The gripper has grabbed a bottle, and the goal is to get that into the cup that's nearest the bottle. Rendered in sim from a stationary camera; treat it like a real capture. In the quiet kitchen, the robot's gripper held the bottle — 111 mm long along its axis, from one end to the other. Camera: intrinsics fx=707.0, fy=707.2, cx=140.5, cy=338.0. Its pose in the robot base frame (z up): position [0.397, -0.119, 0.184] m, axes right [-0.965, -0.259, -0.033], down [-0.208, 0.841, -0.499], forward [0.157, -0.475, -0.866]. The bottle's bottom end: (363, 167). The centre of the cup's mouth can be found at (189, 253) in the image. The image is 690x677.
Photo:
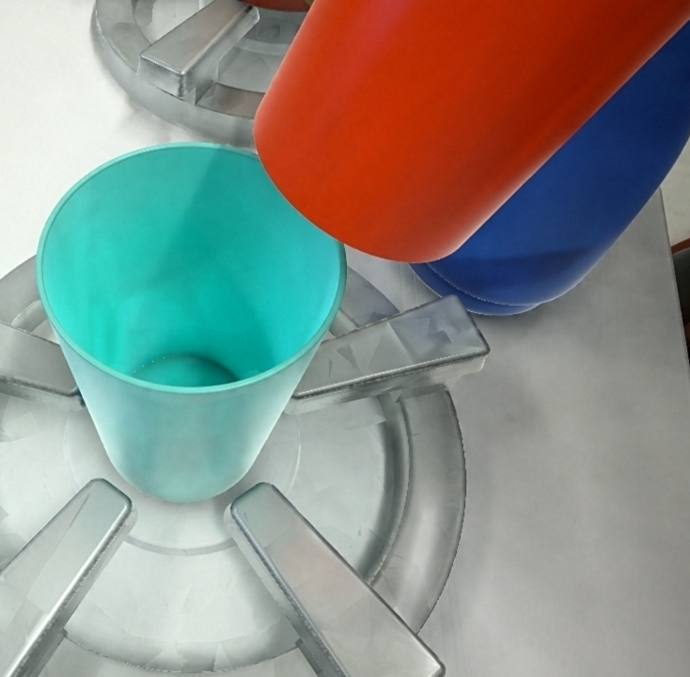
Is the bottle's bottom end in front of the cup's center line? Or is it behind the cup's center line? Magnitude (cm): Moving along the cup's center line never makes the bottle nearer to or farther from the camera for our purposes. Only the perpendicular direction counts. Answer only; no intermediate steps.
Behind, 1.1 cm

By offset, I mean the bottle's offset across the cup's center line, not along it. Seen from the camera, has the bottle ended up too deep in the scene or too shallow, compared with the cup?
Too deep

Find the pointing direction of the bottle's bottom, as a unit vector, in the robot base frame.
[0.30, 0.14, -0.94]

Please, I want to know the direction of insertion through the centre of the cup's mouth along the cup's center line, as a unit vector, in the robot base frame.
[0.00, 0.00, -1.00]

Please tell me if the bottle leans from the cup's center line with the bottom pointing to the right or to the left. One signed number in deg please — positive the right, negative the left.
-17

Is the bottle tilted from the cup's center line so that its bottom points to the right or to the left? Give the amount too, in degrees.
Left, 17°

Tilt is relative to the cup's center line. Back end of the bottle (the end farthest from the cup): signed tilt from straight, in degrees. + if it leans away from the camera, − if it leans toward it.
8°

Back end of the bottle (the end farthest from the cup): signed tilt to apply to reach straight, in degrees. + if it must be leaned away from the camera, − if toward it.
-8°

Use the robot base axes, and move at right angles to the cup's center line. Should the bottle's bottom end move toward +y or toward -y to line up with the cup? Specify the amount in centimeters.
+y, 1.2 cm

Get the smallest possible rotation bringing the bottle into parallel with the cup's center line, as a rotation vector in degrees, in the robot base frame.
[-8, 17, 0]
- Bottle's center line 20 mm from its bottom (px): (453, 47)
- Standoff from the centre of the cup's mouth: 1.2 cm
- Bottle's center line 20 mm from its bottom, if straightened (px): (403, 47)
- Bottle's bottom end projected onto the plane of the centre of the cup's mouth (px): (345, 220)
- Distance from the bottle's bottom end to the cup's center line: 2.5 cm
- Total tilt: 19°
